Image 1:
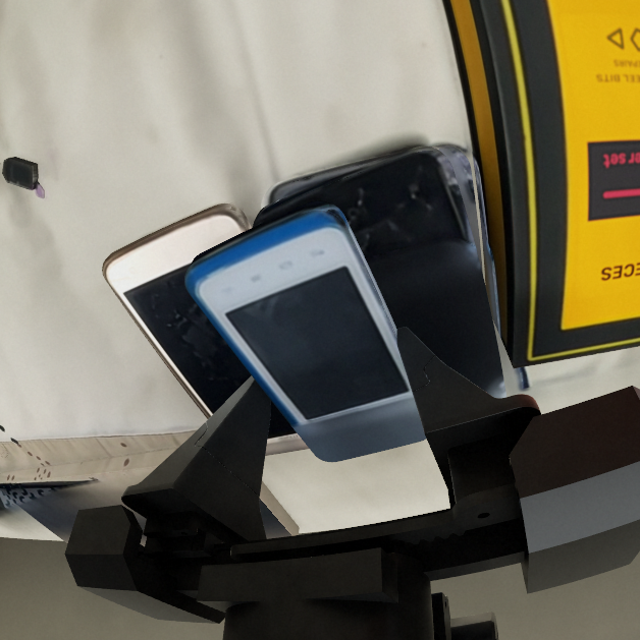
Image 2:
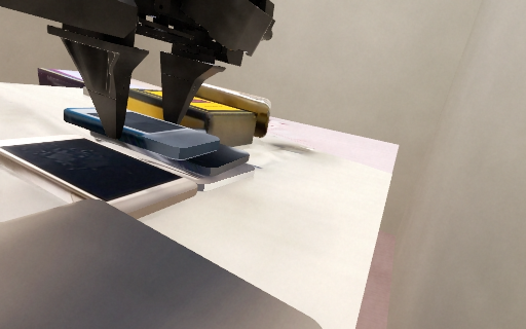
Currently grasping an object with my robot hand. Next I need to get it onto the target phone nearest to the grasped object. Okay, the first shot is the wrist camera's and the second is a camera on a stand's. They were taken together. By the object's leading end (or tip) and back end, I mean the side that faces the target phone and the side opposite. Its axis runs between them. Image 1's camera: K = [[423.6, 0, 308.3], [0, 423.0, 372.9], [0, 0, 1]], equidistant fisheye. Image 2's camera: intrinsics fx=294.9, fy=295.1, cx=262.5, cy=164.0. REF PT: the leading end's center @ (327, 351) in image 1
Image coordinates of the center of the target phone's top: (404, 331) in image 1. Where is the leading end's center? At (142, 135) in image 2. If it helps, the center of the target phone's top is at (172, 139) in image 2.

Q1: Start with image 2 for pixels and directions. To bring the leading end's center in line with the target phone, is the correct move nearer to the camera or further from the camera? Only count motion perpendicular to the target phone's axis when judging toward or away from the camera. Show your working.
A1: Image 2: leading end at (142, 135), target phone at (172, 139)
Image 1: leading end at (327, 351), target phone at (404, 331)
Let g be the gap along the axis, d the offset away from image 2's camera, and s the offset to the right in image 2
s ≈ -26.0 mm
In image 2 it looks 0.6 mm out along the axis: 0.97 g + 0.25 d + 0.01 s = 0.6
In image 1 it looks 3.0 mm out along the axis: 0.62 g - 0.6 d + 0.5 s = 3.0
Solving: g = 6.1 mm, d = -20.3 mm
Final answer: Further
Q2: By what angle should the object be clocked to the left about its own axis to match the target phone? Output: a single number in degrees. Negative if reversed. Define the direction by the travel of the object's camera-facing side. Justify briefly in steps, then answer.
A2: Across its leading end, its midline runs from (91, 118) to (203, 155)
Matched to the target phone, that would run from (91, 118) to (202, 155)
So it's rolled about 1° to the right
Final answer: 1
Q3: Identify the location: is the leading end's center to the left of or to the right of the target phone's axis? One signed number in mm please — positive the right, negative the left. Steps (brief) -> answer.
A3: Leading end at (142, 135), target phone at (172, 139)
Gap along the axis ≈ 6.1 mm
Pushed straight on, it lands at (142, 142)
Its miss has a component of 29.8 px to the left
Scale that way ≈ 1.15 px/mm
Offset = 29.8 / 1.15 = 25.9 mm
Final answer: -25.9
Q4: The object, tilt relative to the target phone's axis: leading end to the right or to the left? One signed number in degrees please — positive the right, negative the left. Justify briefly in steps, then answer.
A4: Leading end at (142, 135)
10 mm back along its center line: (143, 124)
If it were straight, that would be at (143, 124)
The difference has a component of 0.1 px to the right
At about 1.25 px/mm, that's 0.1 / 1.25 = 0.1 mm
Its back end leans asin(0.1 / 10) = 1° that way, so its leading end points to the left
Final answer: -1
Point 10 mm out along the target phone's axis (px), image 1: (407, 346)
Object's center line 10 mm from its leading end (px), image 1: (326, 367)
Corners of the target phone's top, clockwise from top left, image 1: (241, 221), (445, 142), (509, 411), (373, 446)
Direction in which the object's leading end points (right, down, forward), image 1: [0.06, -0.69, 0.72]
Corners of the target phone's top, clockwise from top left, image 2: (85, 125), (146, 120), (253, 153), (212, 168)
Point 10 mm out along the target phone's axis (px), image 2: (173, 129)
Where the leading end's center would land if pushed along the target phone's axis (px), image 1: (328, 342)
